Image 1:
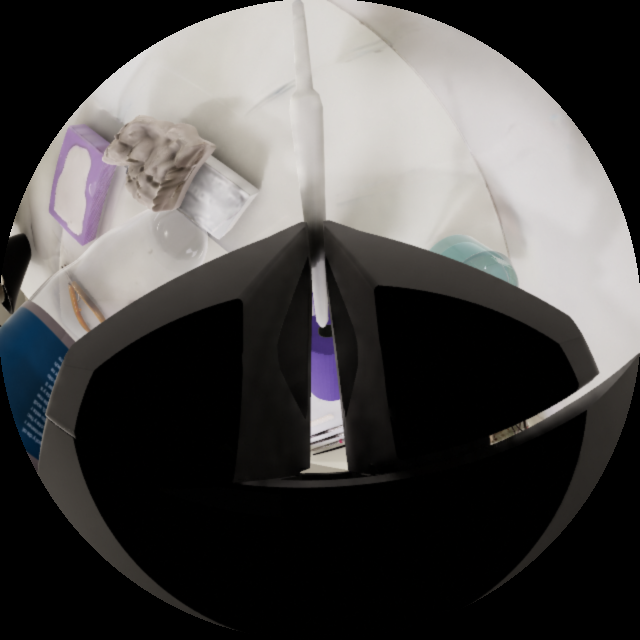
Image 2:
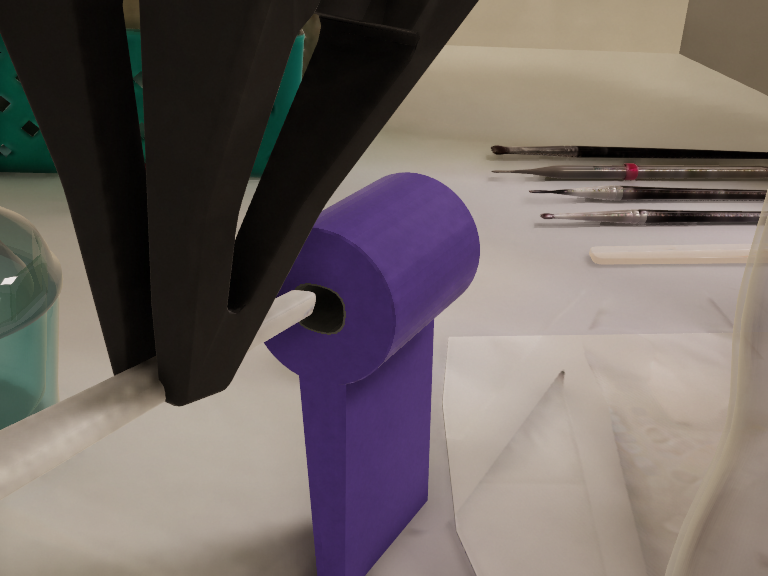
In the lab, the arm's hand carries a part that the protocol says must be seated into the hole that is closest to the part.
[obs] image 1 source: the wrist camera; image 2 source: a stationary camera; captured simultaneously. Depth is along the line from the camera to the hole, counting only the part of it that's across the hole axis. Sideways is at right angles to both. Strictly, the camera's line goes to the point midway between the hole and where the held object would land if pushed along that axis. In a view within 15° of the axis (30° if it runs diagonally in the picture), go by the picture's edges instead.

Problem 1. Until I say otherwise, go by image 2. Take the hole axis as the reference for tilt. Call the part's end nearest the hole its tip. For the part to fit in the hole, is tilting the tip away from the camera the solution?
No
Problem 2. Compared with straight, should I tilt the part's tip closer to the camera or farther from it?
Closer to the camera.
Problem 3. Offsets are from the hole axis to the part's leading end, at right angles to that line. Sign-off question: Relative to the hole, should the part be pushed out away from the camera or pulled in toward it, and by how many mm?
Out away from the camera, 6.9 mm
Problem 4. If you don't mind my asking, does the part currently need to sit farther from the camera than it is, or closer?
farther
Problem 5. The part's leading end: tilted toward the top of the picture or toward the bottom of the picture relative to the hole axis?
Down
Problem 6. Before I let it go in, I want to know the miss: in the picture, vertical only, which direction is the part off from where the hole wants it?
Up
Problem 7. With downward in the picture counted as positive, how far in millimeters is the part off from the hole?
-2.6 mm
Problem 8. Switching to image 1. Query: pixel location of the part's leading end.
(322, 325)
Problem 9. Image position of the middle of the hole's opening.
(329, 330)
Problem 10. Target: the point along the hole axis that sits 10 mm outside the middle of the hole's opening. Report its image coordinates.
(328, 316)
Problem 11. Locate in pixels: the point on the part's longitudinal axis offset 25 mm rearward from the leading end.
(319, 282)
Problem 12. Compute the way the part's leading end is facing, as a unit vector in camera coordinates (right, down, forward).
[0.06, 0.72, 0.69]
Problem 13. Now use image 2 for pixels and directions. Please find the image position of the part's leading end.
(310, 297)
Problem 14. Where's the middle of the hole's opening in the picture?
(318, 309)
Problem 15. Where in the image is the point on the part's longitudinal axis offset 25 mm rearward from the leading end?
(238, 336)
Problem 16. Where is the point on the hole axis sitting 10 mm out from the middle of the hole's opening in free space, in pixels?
(293, 326)
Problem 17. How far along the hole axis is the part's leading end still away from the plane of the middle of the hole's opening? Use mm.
9.7 mm
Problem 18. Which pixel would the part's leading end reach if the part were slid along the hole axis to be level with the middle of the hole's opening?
(334, 281)
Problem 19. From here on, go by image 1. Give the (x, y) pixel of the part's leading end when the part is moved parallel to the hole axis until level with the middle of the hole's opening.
(323, 340)
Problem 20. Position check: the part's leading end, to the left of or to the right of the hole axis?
Left
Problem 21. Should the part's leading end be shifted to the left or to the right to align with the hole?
Right
